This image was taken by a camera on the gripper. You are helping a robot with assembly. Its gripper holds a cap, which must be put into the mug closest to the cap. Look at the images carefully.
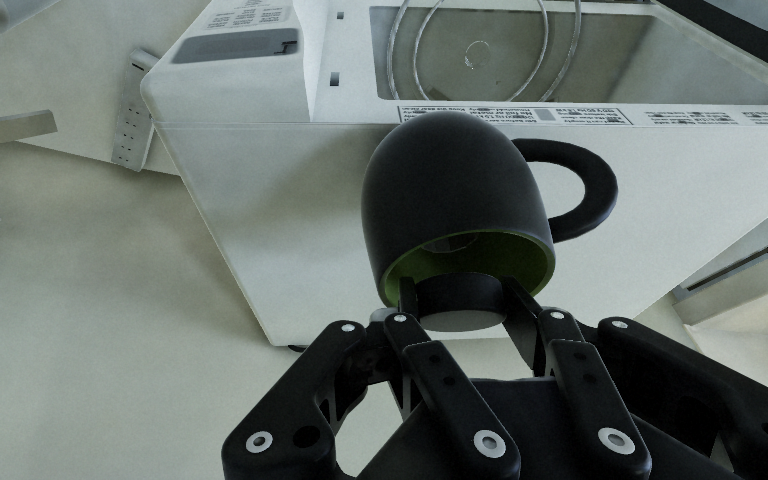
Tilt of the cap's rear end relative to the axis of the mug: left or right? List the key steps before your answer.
Leading end at (455, 287)
10 mm back along its center line: (457, 307)
If it were straight, that would be at (459, 305)
The difference has a component of 2.3 px left
At about 2.15 px/mm, that's 2.3 / 2.15 = 1.1 mm
Its rear end leans asin(1.1 / 10) = 6° that way, so its leading end points right
=> Left
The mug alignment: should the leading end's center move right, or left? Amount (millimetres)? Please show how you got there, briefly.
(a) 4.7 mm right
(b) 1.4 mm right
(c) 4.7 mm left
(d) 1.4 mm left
Leading end at (455, 287), mug at (464, 285)
Gap along the axis ≈ 4.9 mm
Pushed straight in, it lands at (453, 279)
Its miss has a component of 9.5 px left
Scale that way ≈ 2.02 px/mm
Offset = 9.5 / 2.02 = 4.7 mm
=> a
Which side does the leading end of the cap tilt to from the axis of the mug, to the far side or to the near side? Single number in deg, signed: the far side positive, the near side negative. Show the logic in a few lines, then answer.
If it were straight, the cap would be seen about 60° from end-on
It's seen about 70° from end-on
Its rear end leans 70 - 60 = 10° to the far side, so its leading end points to the near side
=> -10
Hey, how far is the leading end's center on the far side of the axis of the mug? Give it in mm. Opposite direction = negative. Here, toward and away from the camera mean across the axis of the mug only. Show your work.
Leading end at (455, 287), mug at (464, 285)
Gap along the axis ≈ 4.9 mm
Pushed straight in, it lands at (453, 279)
Its miss has a component of 8.5 px to the near side
Scale that way ≈ 1.03 px/mm
Offset = 8.5 / 1.03 = 8.3 mm
=> -8.3
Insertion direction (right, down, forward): [-0.06, -0.77, 0.64]
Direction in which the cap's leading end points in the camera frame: [0.00, -0.88, 0.47]
